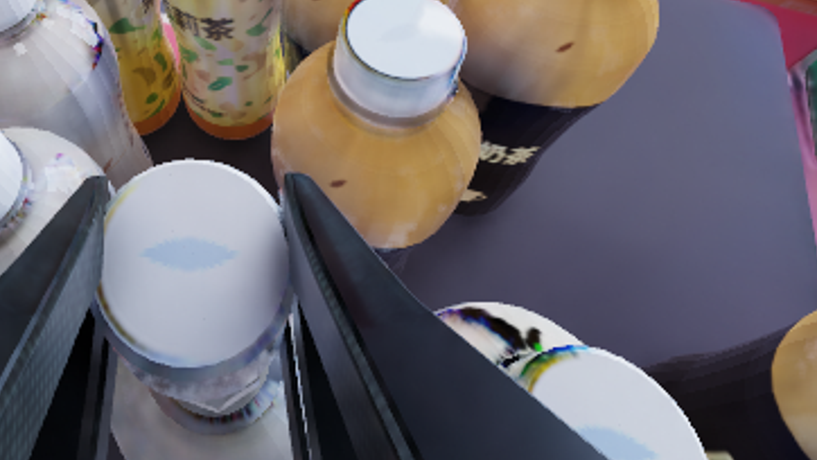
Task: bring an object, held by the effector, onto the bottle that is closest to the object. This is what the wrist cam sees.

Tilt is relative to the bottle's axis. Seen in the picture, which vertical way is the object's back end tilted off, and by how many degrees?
Up, 3°
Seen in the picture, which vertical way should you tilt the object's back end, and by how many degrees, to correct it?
Down, 3°
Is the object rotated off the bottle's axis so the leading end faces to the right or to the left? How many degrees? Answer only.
0°
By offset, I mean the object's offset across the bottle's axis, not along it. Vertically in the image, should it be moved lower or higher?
Lower
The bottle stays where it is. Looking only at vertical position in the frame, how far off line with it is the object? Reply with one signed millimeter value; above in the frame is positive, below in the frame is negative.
+1 mm
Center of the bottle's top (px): [208, 332]
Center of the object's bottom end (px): [196, 290]
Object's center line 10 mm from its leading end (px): [192, 272]
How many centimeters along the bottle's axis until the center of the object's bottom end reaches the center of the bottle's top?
Unclear when looking along the axis: roughly 2.7 to 4.2 cm. A look from the side would help.
